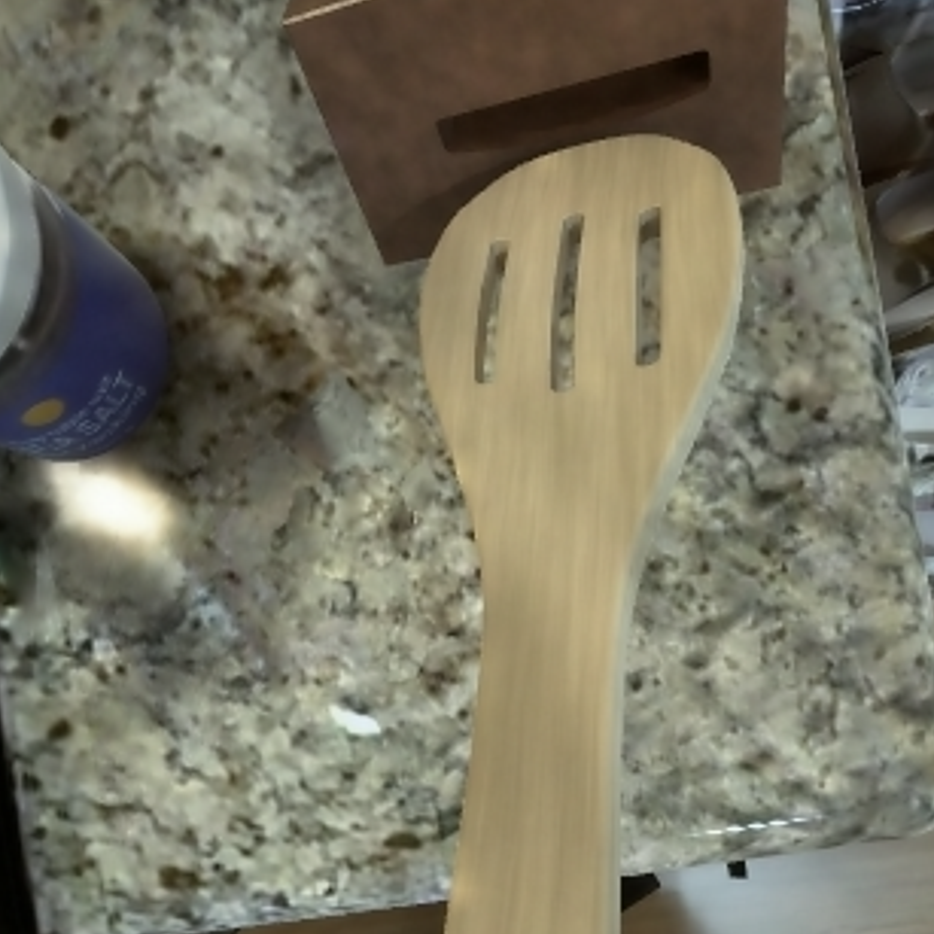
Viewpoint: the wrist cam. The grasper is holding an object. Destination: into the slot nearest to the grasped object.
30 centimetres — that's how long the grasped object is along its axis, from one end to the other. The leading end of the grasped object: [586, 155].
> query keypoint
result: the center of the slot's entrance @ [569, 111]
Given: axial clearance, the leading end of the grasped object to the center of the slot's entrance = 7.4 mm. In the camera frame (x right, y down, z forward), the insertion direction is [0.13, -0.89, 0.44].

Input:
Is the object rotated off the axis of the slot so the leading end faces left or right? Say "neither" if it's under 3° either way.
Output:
neither
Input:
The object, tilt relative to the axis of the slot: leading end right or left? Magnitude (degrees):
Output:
0°
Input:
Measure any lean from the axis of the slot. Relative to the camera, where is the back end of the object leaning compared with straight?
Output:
Toward the camera
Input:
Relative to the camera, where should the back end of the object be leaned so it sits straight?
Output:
Away from the camera
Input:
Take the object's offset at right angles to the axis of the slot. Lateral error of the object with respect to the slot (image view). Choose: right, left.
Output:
Right
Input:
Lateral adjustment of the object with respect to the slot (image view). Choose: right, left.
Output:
Left
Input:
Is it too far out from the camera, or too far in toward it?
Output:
Too far out from the camera, 4.5 mm.
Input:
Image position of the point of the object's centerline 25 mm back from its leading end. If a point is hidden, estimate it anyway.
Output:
[581, 226]
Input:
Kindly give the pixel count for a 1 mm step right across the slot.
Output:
4.9
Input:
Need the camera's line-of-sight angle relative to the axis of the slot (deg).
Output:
31
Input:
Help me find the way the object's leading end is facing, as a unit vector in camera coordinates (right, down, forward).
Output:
[0.14, -0.85, 0.51]
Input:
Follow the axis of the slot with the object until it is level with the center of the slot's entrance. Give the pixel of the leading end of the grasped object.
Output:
[588, 133]
